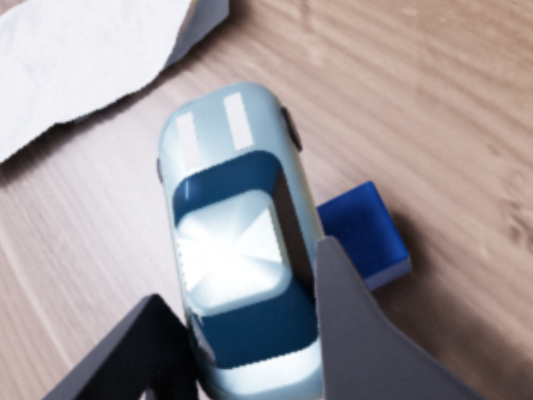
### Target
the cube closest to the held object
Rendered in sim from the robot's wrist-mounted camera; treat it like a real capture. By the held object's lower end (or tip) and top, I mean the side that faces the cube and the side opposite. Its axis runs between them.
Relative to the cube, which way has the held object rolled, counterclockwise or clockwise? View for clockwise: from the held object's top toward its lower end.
clockwise
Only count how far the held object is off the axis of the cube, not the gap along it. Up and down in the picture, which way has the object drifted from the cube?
Down
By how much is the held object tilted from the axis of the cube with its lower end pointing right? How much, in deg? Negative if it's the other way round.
0
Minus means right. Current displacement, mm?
15.7 mm
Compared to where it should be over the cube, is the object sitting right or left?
left
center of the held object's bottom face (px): (257,244)
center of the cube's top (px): (349,236)
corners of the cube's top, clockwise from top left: (290,217), (370,176), (411,255), (325,298)
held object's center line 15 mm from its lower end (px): (232,224)
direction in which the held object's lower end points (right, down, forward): [0.37, 0.49, 0.79]
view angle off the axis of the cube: 16°
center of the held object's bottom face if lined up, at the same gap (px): (325,202)
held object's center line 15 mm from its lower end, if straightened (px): (232,228)
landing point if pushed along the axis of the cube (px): (295,269)
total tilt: 2°
